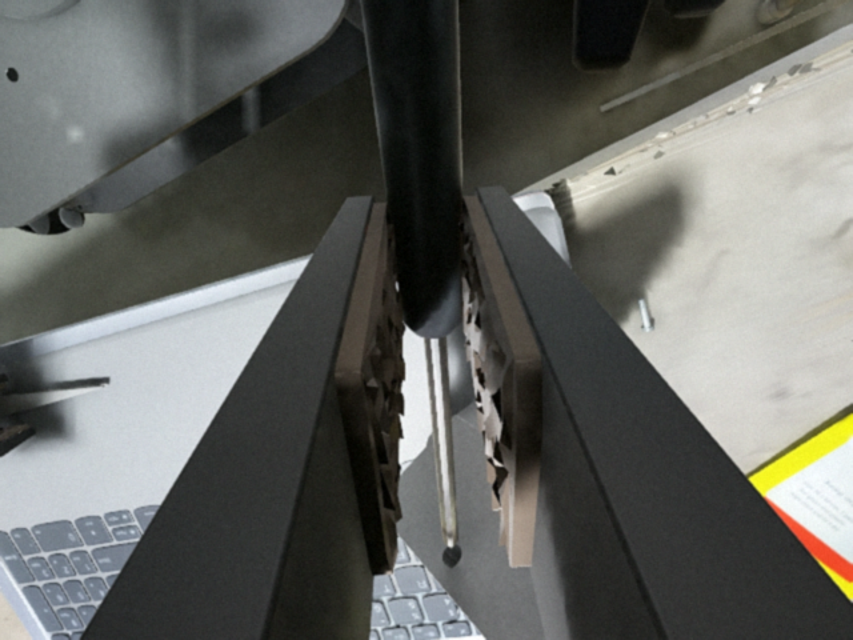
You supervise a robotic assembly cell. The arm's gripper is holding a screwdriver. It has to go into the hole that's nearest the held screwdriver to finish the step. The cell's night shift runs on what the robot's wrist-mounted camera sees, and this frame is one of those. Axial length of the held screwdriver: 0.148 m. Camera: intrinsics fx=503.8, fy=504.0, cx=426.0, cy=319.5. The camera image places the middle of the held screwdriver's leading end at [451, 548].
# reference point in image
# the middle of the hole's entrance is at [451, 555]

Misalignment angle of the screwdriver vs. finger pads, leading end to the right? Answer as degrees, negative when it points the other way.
0
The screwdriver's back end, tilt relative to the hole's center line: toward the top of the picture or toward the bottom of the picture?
Up
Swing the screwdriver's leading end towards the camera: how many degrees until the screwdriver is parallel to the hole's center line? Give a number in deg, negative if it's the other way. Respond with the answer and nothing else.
18
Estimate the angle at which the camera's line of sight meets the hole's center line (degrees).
39°
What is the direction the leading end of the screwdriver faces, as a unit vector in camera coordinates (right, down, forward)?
[0.07, 0.81, 0.59]
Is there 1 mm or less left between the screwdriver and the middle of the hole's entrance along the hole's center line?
Yes
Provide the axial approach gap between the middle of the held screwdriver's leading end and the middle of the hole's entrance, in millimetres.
0.2 mm
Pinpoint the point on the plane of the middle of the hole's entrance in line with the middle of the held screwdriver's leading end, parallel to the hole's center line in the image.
[451, 548]
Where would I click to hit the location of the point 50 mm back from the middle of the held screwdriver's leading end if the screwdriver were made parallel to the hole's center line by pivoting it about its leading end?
[335, 439]
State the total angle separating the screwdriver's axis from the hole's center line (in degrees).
27°
